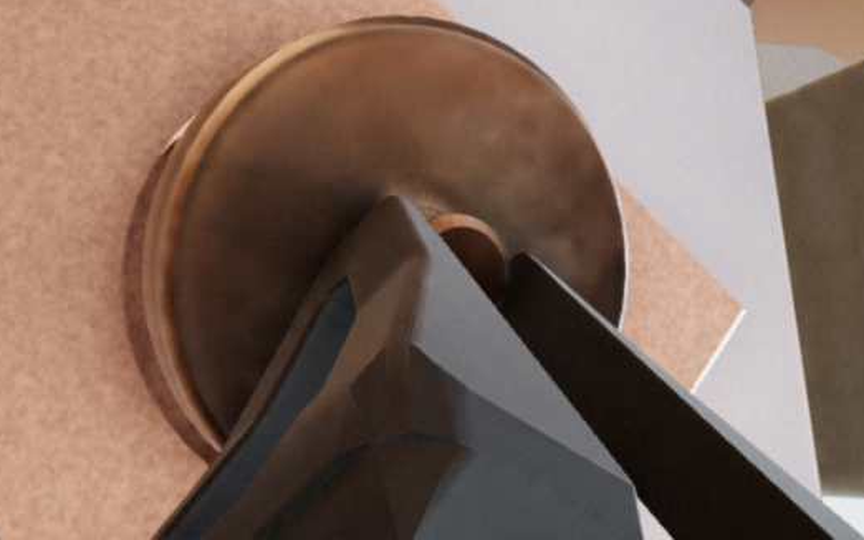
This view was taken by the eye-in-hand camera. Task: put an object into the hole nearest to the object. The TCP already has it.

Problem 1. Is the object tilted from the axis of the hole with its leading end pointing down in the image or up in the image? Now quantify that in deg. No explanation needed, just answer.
Up, 11°
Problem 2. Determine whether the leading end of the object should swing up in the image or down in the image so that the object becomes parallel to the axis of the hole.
Down
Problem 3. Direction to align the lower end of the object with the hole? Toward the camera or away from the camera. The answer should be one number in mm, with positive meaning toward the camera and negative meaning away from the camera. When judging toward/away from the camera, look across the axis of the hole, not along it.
+0.1
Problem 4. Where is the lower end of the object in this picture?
(378, 263)
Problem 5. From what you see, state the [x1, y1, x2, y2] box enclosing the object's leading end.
[140, 27, 582, 504]
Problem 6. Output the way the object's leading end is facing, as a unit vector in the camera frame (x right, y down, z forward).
[-0.38, 0.05, 0.93]
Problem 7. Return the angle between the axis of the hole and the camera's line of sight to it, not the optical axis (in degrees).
21°
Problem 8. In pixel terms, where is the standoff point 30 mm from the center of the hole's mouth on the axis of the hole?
(421, 249)
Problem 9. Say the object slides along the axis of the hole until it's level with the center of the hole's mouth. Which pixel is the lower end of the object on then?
(346, 277)
